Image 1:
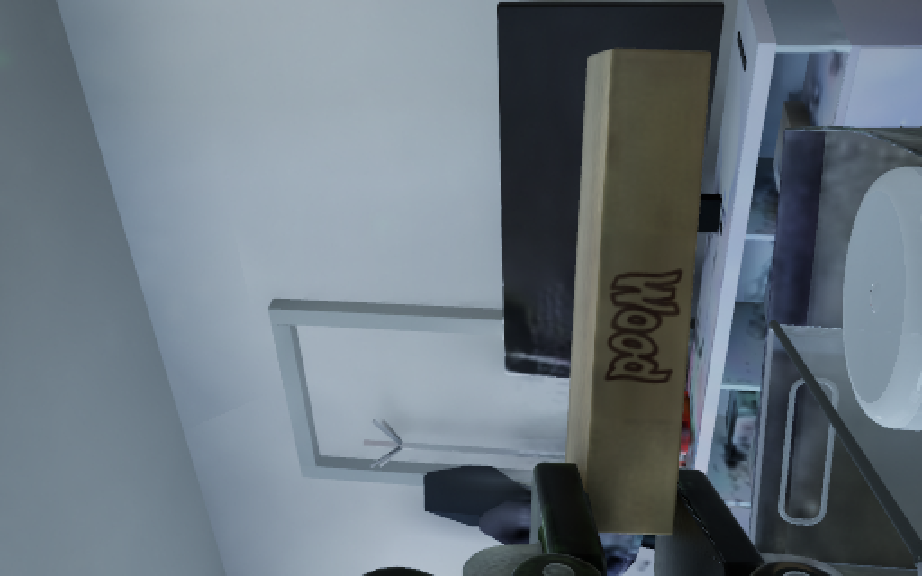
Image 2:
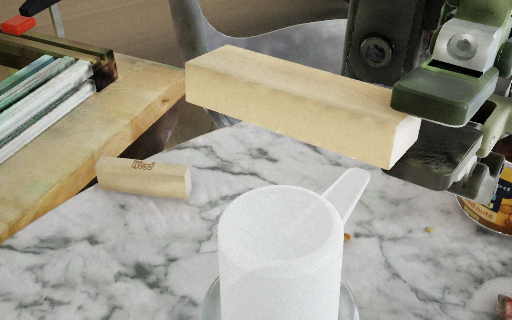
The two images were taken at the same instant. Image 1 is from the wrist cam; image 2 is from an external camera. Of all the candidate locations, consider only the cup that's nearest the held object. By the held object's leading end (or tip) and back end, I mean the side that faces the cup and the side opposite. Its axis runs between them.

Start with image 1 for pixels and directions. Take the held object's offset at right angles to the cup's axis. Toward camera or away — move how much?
13.4 mm away from the camera.

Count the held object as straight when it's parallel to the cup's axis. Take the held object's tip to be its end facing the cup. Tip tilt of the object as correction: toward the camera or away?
As correction, the tip should be tilted 9° toward the camera.

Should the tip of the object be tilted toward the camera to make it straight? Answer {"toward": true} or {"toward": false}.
{"toward": true}

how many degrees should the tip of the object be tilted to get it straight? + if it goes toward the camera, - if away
+9°
